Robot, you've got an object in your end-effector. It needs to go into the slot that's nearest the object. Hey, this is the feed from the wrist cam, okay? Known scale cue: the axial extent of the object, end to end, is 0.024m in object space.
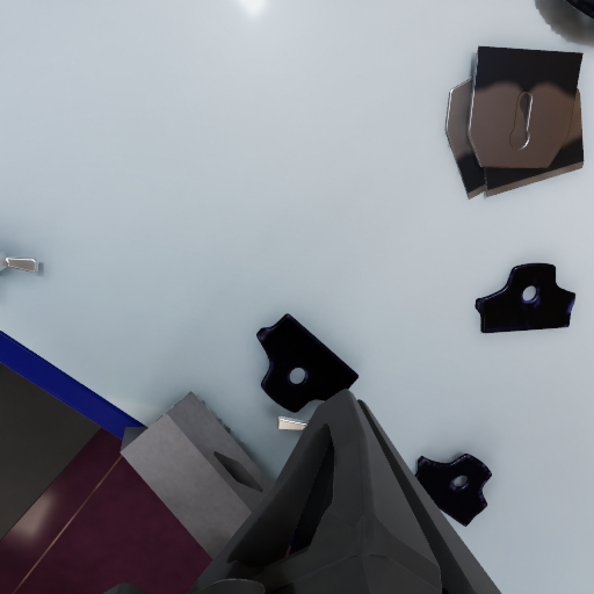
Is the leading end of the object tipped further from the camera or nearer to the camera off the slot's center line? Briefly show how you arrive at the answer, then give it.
If it were straight, the object would be seen about 60° from end-on
It's seen about 55° from end-on
Its tail end leans 60 - 55 = 5° nearer to the camera, so its leading end points further from the camera
Answer: Further
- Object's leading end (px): (296, 443)
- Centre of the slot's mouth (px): (238, 472)
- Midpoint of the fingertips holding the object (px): (341, 404)
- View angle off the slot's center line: 53°
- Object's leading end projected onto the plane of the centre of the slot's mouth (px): (244, 481)
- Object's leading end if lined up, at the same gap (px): (290, 433)
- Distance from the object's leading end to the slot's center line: 3.9 mm
